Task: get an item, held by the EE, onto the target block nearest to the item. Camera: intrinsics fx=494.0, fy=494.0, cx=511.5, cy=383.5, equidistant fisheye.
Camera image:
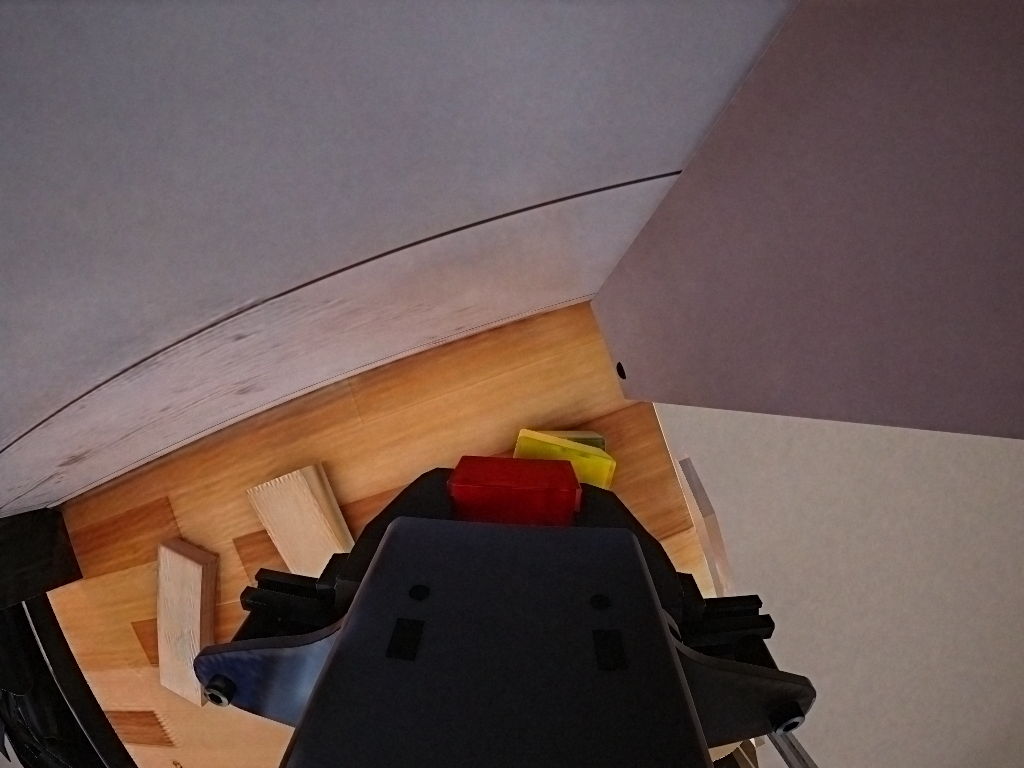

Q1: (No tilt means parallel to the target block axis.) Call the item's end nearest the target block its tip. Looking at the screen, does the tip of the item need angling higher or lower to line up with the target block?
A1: Lower

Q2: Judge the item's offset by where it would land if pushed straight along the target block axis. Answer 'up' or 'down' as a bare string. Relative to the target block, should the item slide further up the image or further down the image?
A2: up

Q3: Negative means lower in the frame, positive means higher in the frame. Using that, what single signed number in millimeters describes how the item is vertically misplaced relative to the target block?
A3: -2 mm

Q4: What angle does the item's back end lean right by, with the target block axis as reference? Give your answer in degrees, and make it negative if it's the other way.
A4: 1

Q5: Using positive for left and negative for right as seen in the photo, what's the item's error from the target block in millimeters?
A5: +12 mm

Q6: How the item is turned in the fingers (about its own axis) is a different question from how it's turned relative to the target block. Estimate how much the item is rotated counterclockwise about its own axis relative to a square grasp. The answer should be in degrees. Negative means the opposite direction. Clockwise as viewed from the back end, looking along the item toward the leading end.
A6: 0

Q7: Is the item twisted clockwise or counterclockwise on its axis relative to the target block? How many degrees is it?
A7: 12° counterclockwise

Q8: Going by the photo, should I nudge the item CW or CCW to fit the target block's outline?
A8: Nudge it 12° CW.
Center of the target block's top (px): [555, 497]
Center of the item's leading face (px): [513, 506]
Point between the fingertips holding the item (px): [513, 517]
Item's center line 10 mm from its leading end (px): [513, 519]
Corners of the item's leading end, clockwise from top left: [461, 454], [570, 460], [563, 555], [459, 549]

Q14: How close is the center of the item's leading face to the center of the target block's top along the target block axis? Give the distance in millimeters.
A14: Hard to tell from nearly end-on: about 1 to 16 mm. A look from the side would settle it.
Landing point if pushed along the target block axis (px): [514, 503]
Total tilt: 5°
